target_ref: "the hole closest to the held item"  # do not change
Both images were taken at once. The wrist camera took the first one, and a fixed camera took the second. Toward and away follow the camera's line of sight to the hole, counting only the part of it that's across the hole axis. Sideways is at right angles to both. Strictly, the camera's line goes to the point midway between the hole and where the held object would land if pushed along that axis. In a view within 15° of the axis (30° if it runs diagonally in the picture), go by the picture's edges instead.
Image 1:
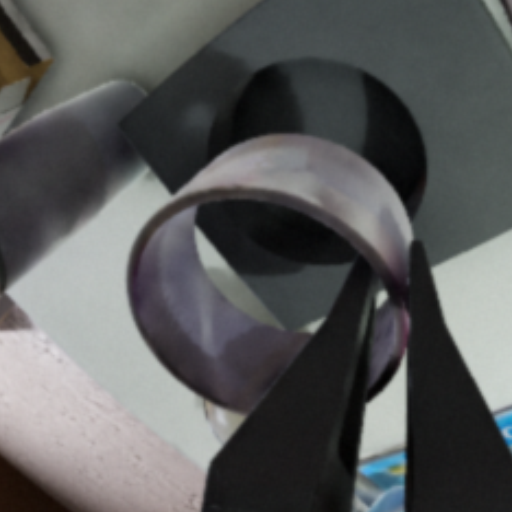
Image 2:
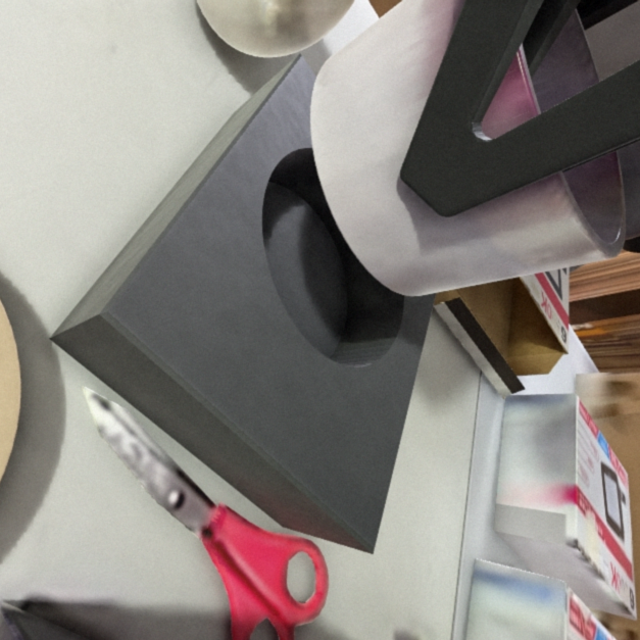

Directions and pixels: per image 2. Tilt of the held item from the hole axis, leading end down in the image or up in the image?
up

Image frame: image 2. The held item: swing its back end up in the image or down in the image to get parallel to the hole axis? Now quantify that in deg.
up, 2°

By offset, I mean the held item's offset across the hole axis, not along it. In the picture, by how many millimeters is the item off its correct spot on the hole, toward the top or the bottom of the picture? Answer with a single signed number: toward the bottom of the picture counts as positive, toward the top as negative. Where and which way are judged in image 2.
-18.9 mm
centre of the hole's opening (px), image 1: (312, 169)
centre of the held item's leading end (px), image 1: (294, 247)
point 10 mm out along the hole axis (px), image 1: (306, 180)
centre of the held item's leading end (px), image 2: (390, 174)
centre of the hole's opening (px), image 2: (343, 254)
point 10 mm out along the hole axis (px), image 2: (369, 245)
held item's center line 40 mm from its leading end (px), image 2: (556, 99)
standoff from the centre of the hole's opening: 22.3 mm
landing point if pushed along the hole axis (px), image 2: (330, 203)
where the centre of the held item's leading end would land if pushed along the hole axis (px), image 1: (308, 217)

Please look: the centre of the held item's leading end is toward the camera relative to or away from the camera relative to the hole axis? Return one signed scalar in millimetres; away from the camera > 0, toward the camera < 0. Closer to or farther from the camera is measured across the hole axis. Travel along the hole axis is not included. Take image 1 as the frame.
+18.3

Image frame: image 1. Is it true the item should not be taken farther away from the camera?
Yes
